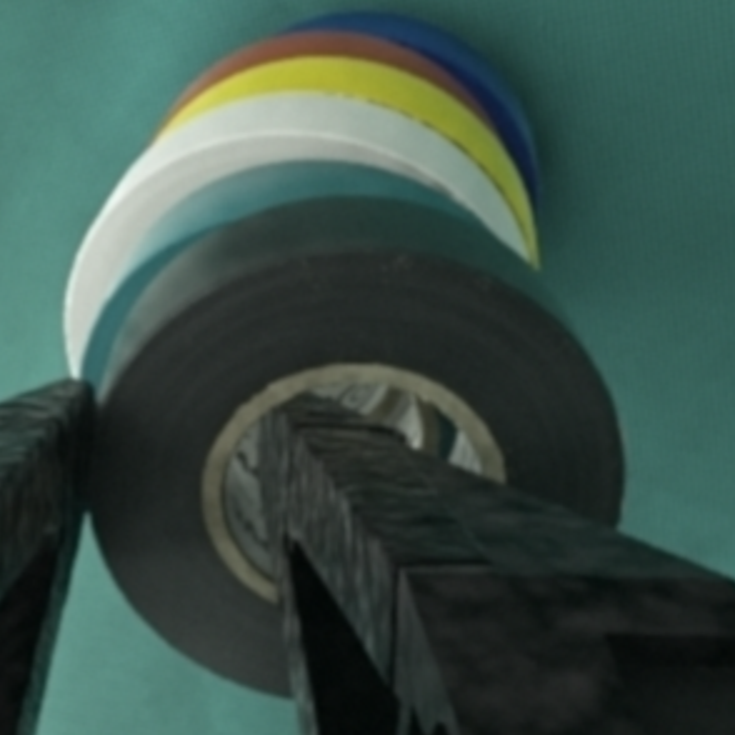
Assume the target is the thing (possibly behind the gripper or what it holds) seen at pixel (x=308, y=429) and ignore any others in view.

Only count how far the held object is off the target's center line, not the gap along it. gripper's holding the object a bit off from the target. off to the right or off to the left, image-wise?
to the right
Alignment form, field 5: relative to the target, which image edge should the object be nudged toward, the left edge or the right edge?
Left edge
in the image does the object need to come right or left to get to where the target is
left
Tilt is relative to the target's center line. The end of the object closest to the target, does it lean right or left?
It leans left.
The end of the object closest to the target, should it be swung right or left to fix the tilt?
It should be swung right.
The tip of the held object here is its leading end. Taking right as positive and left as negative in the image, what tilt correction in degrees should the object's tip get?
7.8°
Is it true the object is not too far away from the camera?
Yes
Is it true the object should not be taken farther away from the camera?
No
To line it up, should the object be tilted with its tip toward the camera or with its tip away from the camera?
Tilt it 4.6° with its tip toward the camera.
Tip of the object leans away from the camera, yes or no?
Yes
